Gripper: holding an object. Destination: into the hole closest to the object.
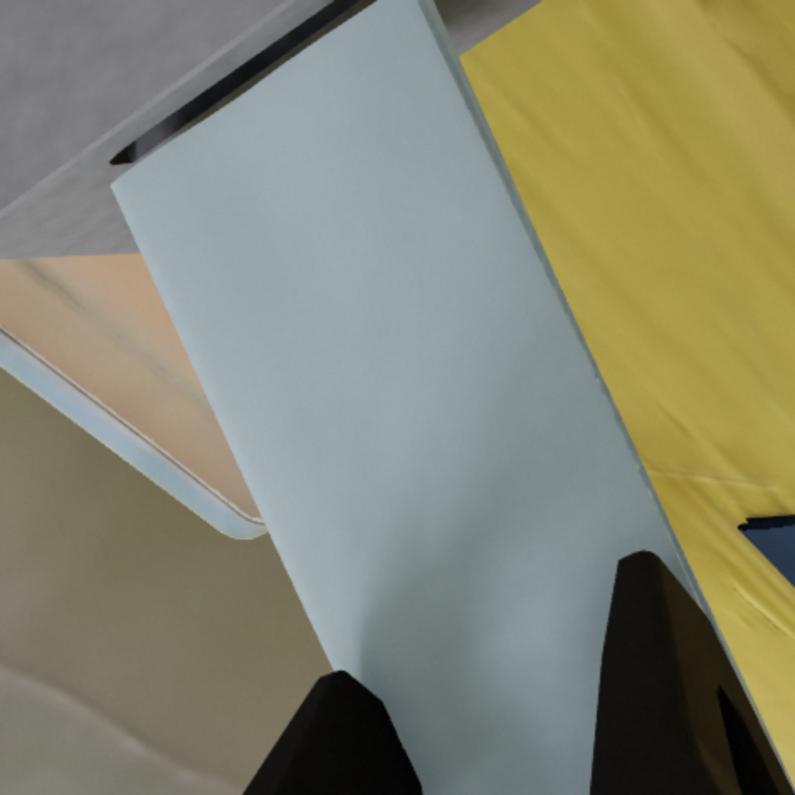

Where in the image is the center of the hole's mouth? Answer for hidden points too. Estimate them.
[258, 62]
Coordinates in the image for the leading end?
[254, 86]
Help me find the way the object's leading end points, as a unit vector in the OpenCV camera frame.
[-0.43, -0.90, -0.04]
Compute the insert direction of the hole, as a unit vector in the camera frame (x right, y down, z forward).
[-0.45, -0.89, -0.05]
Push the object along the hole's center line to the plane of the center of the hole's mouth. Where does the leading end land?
[240, 59]
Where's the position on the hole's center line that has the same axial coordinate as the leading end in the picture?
[271, 88]
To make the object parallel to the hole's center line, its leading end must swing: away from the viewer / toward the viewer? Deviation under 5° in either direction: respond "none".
none
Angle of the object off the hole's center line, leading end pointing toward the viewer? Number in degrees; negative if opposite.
-1
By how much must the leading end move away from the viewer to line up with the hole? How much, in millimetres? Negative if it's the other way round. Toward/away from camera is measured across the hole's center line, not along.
3.4
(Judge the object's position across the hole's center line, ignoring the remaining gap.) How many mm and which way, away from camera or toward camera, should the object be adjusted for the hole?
3.4 mm away from the camera.
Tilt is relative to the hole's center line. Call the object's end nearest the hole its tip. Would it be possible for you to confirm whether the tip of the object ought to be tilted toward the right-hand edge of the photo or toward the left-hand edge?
It ought to be tilted toward the left-hand edge.
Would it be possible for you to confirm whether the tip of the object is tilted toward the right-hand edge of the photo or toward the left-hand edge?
It is tilted toward the right-hand edge.
